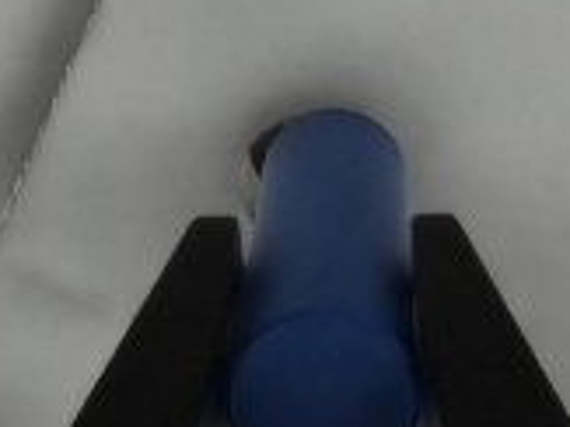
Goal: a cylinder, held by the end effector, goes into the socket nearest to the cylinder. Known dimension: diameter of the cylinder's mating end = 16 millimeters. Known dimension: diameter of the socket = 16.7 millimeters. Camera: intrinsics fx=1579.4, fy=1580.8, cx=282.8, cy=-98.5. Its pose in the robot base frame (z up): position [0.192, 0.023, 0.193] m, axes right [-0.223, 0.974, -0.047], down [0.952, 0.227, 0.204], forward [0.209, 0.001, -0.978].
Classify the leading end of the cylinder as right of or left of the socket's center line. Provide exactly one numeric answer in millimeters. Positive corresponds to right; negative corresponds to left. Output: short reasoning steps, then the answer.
Leading end at (334, 174), socket at (311, 184)
Gap along the axis ≈ 5.6 mm
Pushed straight in, it lands at (335, 156)
Its miss has a component of 21.9 px right
Scale that way ≈ 8.62 px/mm
Offset = 21.9 / 8.62 = 2.5 mm
=> 2.5
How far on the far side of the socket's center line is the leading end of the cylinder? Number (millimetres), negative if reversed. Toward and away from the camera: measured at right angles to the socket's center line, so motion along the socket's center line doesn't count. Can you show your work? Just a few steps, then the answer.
Leading end at (334, 174), socket at (311, 184)
Gap along the axis ≈ 5.6 mm
Pushed straight in, it lands at (335, 156)
Its miss has a component of 29.4 px closer to the camera
Scale that way ≈ 8.14 px/mm
Offset = 29.4 / 8.14 = 3.6 mm
=> -3.6
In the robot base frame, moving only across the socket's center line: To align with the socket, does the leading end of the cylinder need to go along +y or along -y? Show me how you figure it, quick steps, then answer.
Move right ≈ -2.5 mm, along [-0.17, 0.98, 0.00]
Move farther from the camera ≈ 3.6 mm, along [0.98, 0.17, 0.00]
y: -2.5 × 0.98 + 3.6 × 0.17 = -1.8 mm
=> -y
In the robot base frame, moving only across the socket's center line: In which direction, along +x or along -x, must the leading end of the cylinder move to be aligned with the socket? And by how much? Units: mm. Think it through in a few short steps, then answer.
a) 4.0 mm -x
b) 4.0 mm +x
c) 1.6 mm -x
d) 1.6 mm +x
Move right ≈ -2.5 mm, along [-0.17, 0.98, 0.00]
Move farther from the camera ≈ 3.6 mm, along [0.98, 0.17, 0.00]
x: -2.5 × -0.17 + 3.6 × 0.98 = 4.0 mm
=> b
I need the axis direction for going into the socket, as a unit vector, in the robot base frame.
[0.00, 0.00, -1.00]
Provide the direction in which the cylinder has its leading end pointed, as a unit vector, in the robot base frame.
[0.01, 0.01, -1.00]
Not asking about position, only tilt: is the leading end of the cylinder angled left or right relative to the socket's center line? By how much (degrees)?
0 degrees
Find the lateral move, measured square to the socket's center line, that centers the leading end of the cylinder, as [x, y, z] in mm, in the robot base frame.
[4.0, -1.9, 0.0]
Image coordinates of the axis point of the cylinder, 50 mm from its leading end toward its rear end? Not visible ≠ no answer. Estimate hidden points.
(323, 397)
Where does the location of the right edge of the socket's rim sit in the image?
(384, 189)
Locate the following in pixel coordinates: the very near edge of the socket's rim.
(315, 115)
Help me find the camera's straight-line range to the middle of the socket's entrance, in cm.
18.7 cm
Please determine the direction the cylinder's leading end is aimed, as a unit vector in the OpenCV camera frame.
[0.05, -0.19, 0.98]
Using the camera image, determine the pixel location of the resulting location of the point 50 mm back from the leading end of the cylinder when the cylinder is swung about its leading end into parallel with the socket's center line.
(325, 404)
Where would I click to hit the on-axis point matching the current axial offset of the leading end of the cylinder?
(310, 203)
